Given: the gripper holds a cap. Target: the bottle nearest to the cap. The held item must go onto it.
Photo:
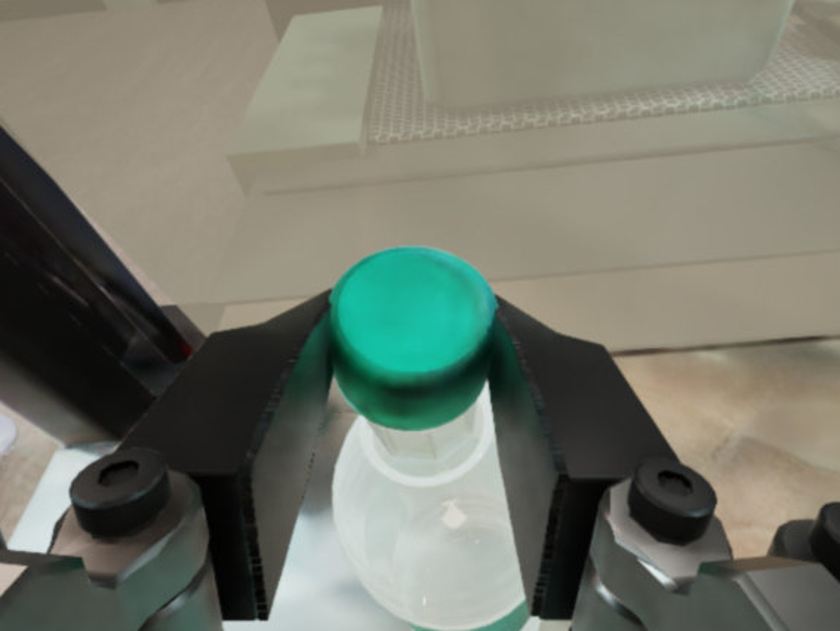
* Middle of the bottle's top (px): (415, 380)
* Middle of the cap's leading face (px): (412, 357)
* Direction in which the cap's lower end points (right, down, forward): [-0.07, 0.60, 0.79]
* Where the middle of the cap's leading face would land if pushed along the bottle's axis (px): (417, 379)
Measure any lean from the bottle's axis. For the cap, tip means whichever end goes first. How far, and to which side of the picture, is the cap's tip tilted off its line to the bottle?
8° to the left
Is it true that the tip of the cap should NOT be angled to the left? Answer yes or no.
yes
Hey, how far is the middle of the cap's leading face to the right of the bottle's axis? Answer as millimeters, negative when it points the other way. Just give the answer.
+0.4
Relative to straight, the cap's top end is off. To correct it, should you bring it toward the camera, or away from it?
away
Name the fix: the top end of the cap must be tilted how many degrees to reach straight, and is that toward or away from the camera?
7 degrees away from the camera
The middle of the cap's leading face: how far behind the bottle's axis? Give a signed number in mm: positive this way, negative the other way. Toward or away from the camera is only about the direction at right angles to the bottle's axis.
+0.1
